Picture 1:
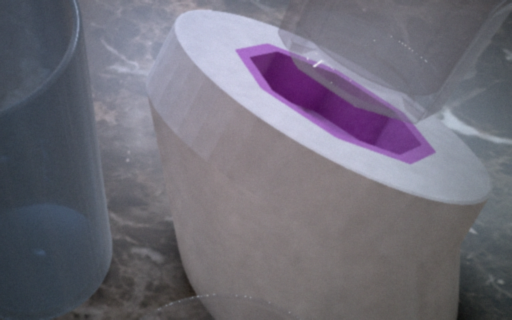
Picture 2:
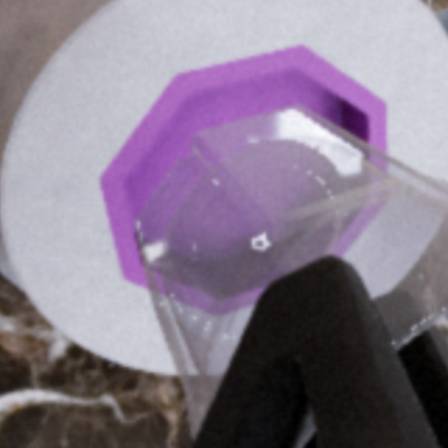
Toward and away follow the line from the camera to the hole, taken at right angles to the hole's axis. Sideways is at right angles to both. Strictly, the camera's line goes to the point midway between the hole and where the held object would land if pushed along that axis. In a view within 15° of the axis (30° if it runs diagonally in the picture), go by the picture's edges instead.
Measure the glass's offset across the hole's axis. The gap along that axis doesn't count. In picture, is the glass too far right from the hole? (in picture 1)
Yes
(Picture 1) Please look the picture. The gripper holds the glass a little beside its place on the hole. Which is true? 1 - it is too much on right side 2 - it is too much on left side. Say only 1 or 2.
1
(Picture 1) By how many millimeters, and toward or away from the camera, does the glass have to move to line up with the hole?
3.3 mm toward the camera.
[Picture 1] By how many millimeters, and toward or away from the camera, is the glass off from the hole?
3.3 mm away from the camera.
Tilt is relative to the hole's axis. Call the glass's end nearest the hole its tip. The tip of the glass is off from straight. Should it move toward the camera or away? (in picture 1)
toward
